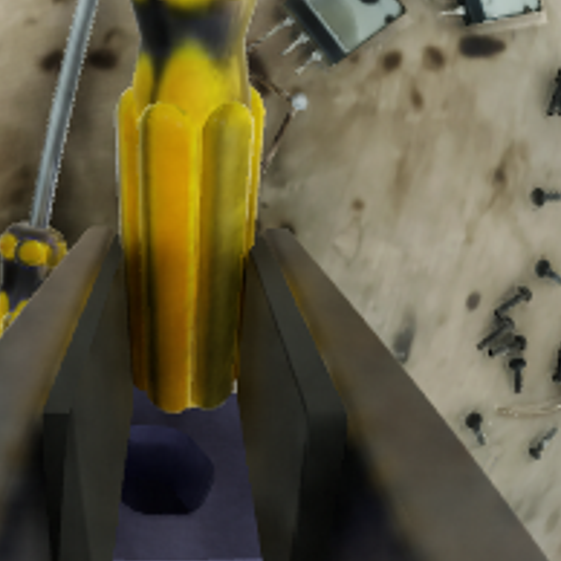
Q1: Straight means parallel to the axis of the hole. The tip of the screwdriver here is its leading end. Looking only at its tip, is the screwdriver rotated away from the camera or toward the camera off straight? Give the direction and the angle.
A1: Away from the camera, 3°
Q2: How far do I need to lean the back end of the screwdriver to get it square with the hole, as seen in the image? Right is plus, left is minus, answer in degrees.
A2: 13°
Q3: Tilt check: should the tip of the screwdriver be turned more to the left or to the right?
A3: left
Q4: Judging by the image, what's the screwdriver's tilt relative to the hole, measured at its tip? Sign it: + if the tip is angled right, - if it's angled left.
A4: 13°
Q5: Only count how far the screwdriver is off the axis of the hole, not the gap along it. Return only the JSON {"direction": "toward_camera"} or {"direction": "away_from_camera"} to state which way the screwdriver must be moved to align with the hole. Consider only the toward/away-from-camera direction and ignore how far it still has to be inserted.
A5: {"direction": "toward_camera"}
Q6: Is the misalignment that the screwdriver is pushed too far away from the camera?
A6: Yes
